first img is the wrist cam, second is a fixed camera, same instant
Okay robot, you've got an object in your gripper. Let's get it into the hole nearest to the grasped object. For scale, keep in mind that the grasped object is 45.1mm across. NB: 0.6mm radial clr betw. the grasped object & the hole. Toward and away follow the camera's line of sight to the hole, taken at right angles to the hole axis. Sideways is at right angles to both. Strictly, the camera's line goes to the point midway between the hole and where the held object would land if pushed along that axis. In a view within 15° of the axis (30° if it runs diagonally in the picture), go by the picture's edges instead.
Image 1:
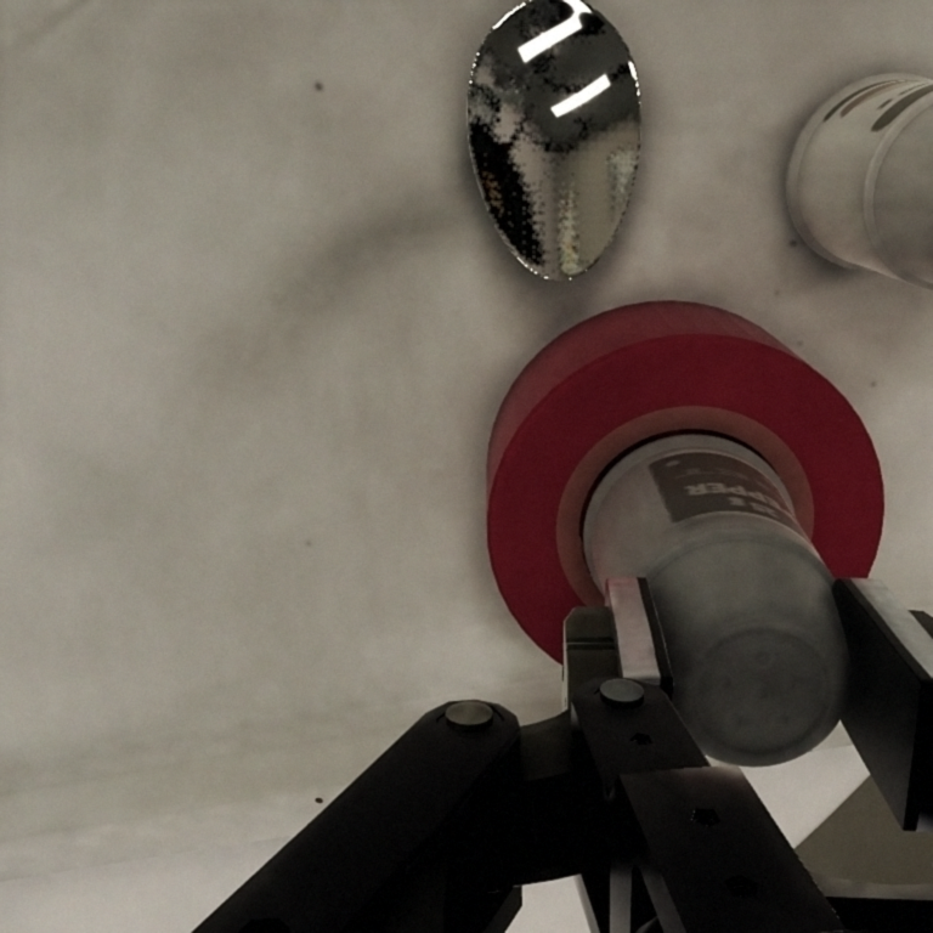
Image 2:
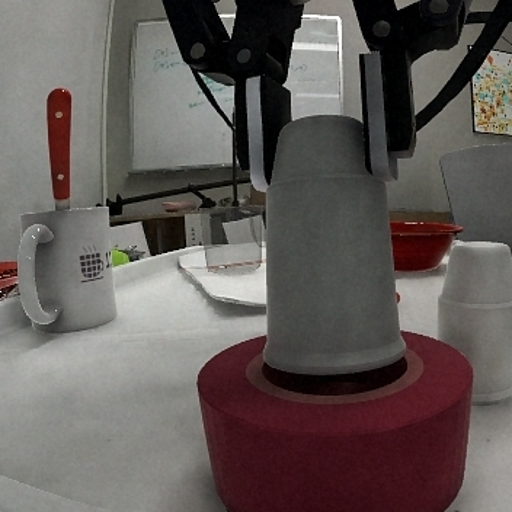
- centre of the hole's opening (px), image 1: (684, 529)
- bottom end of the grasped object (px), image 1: (687, 534)
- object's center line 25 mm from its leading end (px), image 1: (706, 575)
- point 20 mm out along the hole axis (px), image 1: (703, 568)
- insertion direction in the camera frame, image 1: [0.02, -0.34, 0.94]
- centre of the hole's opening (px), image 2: (334, 364)
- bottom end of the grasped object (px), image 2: (334, 354)
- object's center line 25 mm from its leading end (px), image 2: (330, 275)
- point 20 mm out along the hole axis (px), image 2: (332, 303)
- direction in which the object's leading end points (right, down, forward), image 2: [0.05, 1.00, 0.04]
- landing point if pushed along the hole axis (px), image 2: (335, 364)
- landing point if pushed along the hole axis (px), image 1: (684, 528)
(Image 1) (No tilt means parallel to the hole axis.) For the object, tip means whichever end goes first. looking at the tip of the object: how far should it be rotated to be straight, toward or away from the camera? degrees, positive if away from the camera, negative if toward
-6°
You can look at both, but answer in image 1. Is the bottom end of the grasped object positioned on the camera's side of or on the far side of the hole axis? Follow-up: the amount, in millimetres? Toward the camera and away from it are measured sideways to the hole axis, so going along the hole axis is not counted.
0 mm
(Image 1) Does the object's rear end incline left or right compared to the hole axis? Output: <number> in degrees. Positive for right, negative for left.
0
